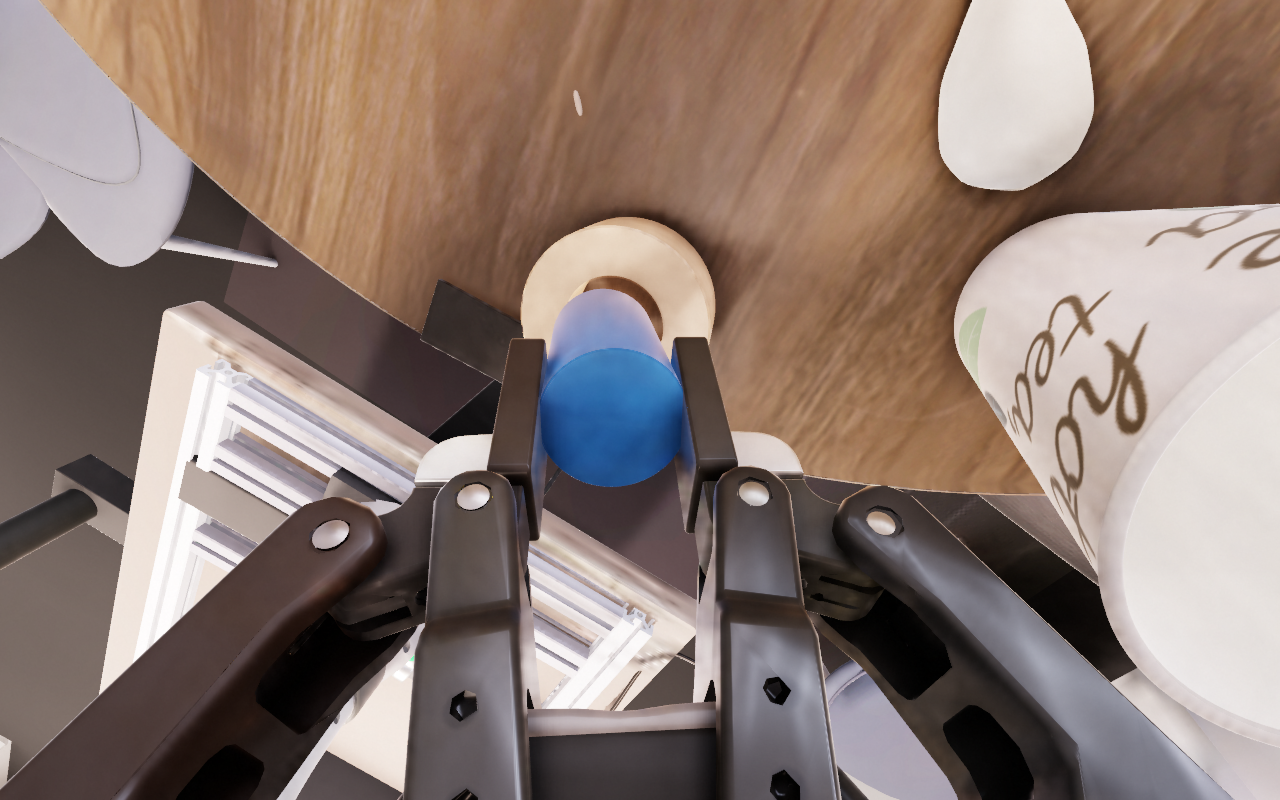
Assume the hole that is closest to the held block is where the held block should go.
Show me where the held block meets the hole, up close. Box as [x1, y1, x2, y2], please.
[440, 190, 740, 490]
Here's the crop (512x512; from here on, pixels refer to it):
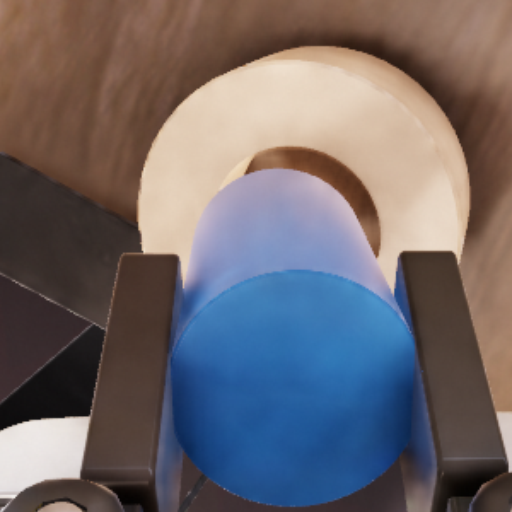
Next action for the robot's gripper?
Swing the held block's tail end 16° left, pivoting on its leading end. Then push it straight in.
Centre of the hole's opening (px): x=294, y=233
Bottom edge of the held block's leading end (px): x=281, y=334
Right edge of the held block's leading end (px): x=364, y=252
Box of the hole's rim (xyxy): [211, 146, 380, 315]
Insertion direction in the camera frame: [0.18, -0.39, 0.90]
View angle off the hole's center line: 21°
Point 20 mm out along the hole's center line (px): x=267, y=266
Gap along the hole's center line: 0.012 m
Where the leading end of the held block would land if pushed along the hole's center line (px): x=294, y=234
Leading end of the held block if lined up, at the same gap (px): x=278, y=253
